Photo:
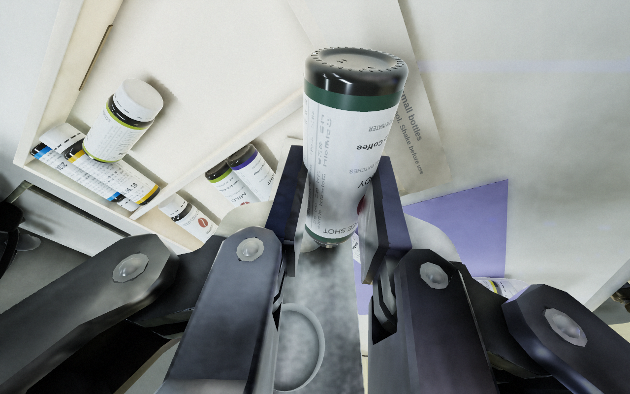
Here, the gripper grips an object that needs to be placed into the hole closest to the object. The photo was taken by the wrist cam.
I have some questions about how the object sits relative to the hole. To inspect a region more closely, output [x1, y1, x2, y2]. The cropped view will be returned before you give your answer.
[190, 60, 470, 340]
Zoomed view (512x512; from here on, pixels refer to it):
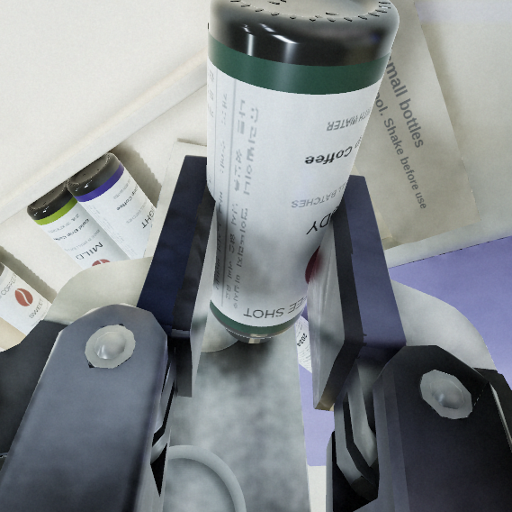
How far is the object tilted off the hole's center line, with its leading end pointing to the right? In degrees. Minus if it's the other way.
+7
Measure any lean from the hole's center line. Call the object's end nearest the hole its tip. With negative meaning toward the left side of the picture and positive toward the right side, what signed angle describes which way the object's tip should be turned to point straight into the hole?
-7°
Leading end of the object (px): (252, 315)
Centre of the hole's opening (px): (204, 309)
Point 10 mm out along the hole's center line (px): (209, 287)
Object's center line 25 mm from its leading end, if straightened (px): (277, 251)
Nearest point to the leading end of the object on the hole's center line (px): (205, 303)
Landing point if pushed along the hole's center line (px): (249, 321)
